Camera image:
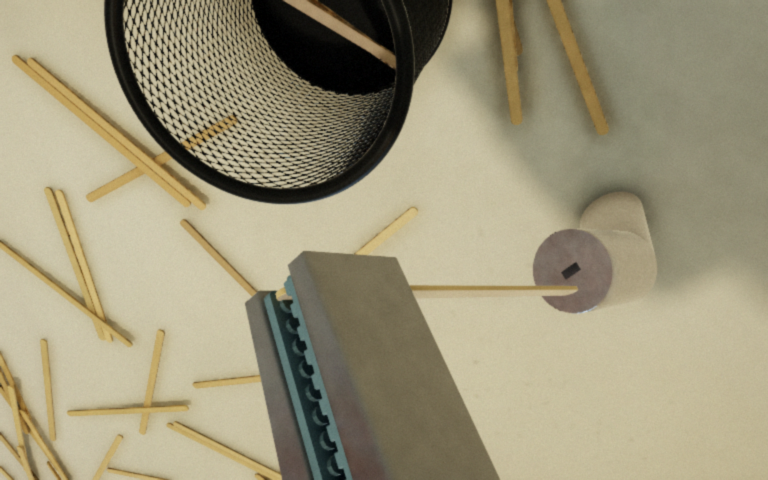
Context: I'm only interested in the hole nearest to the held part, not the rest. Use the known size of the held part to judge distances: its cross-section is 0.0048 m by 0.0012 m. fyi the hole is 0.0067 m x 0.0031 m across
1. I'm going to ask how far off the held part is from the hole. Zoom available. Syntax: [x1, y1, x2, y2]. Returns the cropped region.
[540, 200, 700, 360]
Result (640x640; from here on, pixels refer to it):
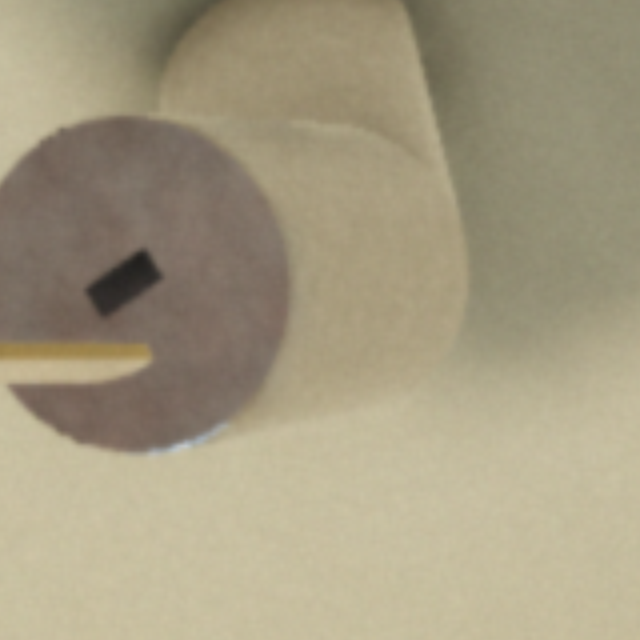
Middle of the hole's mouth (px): (123, 283)
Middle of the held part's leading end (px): (133, 363)
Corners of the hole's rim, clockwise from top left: (83, 289), (144, 247), (164, 277), (102, 319)
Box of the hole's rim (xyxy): [83, 247, 164, 319]
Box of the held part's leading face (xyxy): [105, 343, 162, 382]
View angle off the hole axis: 24 deg
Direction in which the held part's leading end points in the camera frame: [0.69, 0.06, 0.72]
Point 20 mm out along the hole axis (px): (15, 291)
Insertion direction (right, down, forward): [0.66, 0.01, 0.75]
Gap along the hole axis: 23 mm
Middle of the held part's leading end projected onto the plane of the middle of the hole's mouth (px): (253, 347)
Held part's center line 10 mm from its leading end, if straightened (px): (74, 370)
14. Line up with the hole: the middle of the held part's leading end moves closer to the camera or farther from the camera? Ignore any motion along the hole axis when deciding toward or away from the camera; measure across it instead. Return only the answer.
Farther
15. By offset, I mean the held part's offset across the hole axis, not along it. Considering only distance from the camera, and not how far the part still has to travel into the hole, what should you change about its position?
Move it farther from the camera
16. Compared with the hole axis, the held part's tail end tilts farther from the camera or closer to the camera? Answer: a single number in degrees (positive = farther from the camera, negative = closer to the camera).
+2
